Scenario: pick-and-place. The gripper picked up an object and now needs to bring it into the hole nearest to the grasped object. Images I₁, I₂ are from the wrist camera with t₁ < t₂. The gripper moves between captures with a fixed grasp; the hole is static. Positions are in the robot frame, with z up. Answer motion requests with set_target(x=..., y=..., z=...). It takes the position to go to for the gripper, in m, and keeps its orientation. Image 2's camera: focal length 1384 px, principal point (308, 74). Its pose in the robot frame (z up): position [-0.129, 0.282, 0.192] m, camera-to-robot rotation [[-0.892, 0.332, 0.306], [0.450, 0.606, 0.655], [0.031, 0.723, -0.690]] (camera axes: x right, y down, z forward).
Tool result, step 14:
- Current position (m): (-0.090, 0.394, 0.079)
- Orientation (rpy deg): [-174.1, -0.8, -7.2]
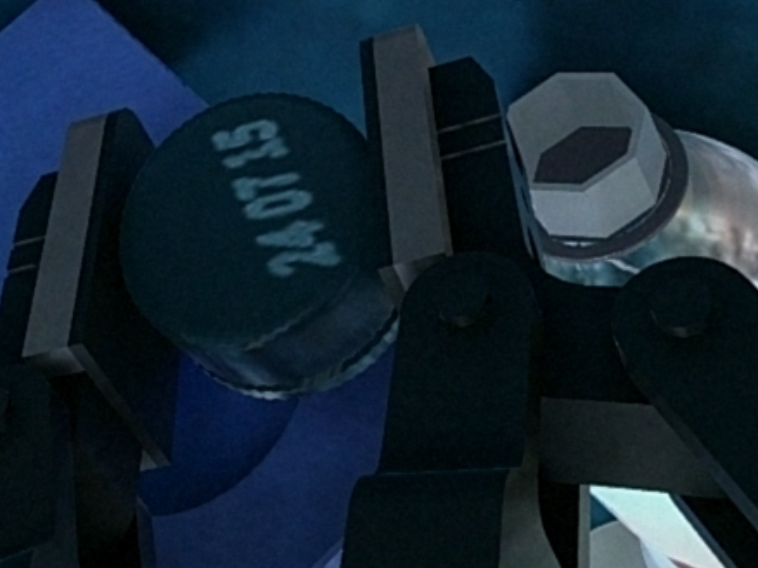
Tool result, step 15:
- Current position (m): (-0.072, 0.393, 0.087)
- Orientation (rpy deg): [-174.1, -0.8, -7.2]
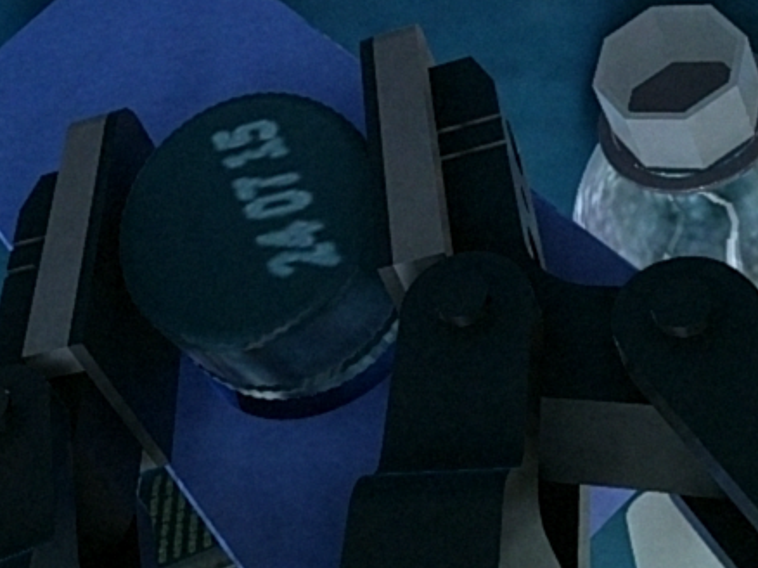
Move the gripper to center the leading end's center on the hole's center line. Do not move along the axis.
set_target(x=-0.069, y=0.393, z=0.082)

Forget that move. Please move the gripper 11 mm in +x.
set_target(x=-0.061, y=0.393, z=0.087)

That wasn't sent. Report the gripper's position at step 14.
(-0.090, 0.394, 0.079)
